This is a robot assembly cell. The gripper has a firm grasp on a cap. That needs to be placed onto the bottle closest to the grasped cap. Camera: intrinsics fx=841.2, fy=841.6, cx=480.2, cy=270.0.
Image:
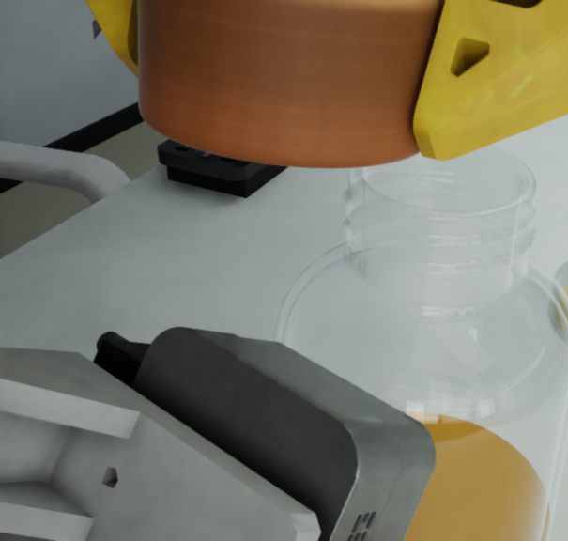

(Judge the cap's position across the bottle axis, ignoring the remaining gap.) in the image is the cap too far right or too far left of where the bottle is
too far left
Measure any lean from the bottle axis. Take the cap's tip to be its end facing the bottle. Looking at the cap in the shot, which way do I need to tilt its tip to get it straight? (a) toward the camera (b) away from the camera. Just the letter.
b
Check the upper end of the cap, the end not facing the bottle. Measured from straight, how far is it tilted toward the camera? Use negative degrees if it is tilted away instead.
-7°
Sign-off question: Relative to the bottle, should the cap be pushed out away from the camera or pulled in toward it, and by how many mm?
Out away from the camera, 2.9 mm
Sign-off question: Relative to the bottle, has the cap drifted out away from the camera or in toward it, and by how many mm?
In toward the camera, 2.9 mm
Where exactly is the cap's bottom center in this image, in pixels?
(290, 125)
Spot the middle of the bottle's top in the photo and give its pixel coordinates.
(444, 171)
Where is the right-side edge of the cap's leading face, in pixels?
(429, 142)
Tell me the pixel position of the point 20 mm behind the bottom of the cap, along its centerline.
(298, 7)
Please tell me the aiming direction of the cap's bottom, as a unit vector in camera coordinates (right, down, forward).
[-0.16, 0.90, 0.40]
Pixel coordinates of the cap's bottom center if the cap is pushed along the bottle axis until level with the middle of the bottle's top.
(291, 170)
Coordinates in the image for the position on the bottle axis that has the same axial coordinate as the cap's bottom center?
(447, 127)
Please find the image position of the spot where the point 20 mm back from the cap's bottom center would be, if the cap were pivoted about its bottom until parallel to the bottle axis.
(288, 9)
